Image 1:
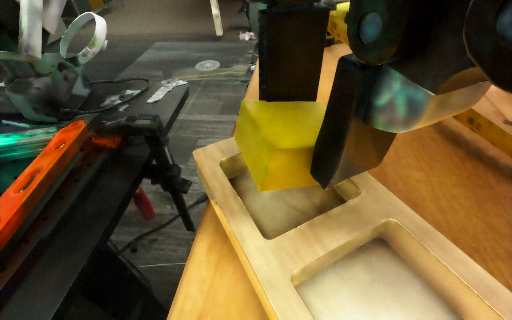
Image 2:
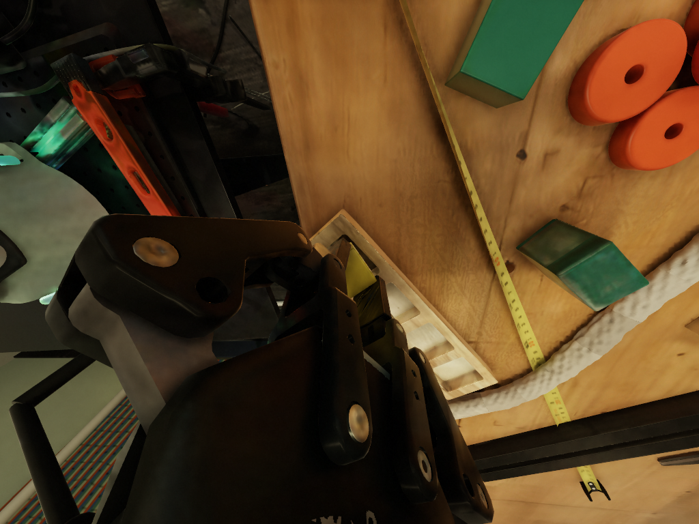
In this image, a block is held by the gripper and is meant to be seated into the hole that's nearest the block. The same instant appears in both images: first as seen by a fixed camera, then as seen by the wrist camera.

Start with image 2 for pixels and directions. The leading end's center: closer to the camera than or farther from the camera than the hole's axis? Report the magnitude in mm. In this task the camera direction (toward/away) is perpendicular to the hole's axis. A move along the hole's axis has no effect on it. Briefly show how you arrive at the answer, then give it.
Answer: Image 2: leading end at (343, 270), hole at (344, 267)
Image 1: leading end at (287, 159), hole at (285, 176)
Let g be the gap along the axis, d the offset away from image 2's camera, and s the offset to the right in image 2
s ≈ -0.3 mm
In image 2 it looks 1.9 mm out along the axis: 0.51 g + 0.86 d = 1.9
In image 1 it looks 6.0 mm out along the axis: 0.68 g - 0.69 d - 0.27 s = 6.0
Solving: g = 6.8 mm, d = -1.8 mm
Answer: 1.8 mm closer
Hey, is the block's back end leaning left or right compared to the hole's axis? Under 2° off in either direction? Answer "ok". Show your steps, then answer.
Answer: Leading end at (343, 270)
10 mm back along its center line: (344, 275)
If it were straight, that would be at (341, 278)
The difference has a component of 2.3 px right
At about 1.51 px/mm, that's 2.3 / 1.51 = 1.5 mm
Its back end leans asin(1.5 / 10) = 9° that way, so its leading end points left
Answer: Right
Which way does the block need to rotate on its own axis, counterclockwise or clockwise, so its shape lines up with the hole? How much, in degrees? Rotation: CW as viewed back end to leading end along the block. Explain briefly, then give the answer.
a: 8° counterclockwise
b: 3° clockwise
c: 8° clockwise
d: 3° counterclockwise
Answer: Across its leading end, its midline runs from (324, 283) to (362, 257)
Matched to the hole, that would run from (326, 285) to (360, 255)
So it's rolled about 8° clockwise
Answer: a
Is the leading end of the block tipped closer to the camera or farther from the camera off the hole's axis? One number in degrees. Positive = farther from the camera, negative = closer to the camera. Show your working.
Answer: Leading end at (343, 270)
10 mm back along its center line: (344, 275)
If it were straight, that would be at (341, 278)
The difference has a component of 2.6 px closer to the camera
At about 1.27 px/mm, that's 2.6 / 1.27 = 2.0 mm
Its back end leans asin(2.0 / 10) = 12° that way, so its leading end points farther from the camera
Answer: 12
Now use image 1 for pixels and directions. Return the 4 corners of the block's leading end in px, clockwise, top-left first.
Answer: (233, 138), (307, 135), (346, 182), (259, 193)
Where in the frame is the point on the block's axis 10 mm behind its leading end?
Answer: (295, 135)
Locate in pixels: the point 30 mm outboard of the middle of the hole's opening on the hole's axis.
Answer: (289, 105)
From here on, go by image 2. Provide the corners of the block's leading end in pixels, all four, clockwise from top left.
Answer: (312, 268), (350, 241), (372, 272), (336, 297)
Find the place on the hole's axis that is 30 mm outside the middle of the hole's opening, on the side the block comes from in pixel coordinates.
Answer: (338, 292)
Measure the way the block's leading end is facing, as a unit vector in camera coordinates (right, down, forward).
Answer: [-0.10, -0.32, 0.94]
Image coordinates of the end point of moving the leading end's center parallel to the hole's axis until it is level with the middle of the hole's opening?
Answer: (344, 265)
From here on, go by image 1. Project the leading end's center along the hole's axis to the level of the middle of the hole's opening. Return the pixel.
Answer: (286, 172)
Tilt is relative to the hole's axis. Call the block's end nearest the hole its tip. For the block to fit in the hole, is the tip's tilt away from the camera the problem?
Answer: No
